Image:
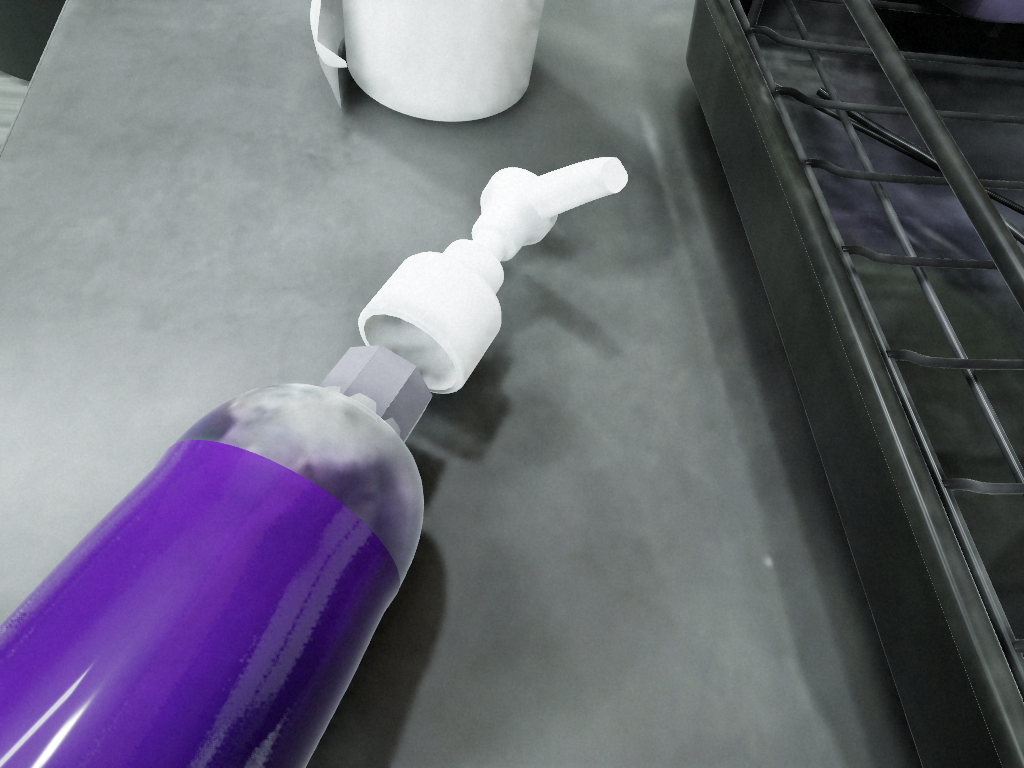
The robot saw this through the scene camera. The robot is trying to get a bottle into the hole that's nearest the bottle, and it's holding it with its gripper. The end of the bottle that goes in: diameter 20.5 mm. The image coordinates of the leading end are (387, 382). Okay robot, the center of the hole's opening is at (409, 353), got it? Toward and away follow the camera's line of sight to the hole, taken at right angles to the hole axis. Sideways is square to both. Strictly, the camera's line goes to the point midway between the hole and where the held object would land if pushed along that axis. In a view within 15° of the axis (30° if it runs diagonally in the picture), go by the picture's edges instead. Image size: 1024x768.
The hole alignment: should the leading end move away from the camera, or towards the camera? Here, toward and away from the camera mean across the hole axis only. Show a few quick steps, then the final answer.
Leading end at (387, 382), hole at (409, 353)
Gap along the axis ≈ 6.0 mm
Pushed straight in, it lands at (401, 362)
Its miss has a component of 11.8 px away from the camera
Scale that way ≈ 2.04 px/mm
Offset = 11.8 / 2.04 = 5.8 mm
So: towards
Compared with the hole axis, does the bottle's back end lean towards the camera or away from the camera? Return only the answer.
towards
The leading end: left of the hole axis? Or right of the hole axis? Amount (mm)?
0.3 mm left
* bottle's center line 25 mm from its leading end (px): (326, 467)
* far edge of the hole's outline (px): (396, 372)
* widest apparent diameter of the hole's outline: 109 px
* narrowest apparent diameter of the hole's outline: 50 px
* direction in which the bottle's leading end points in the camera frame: [0.35, -0.67, 0.66]
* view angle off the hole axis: 63°
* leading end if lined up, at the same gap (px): (395, 373)
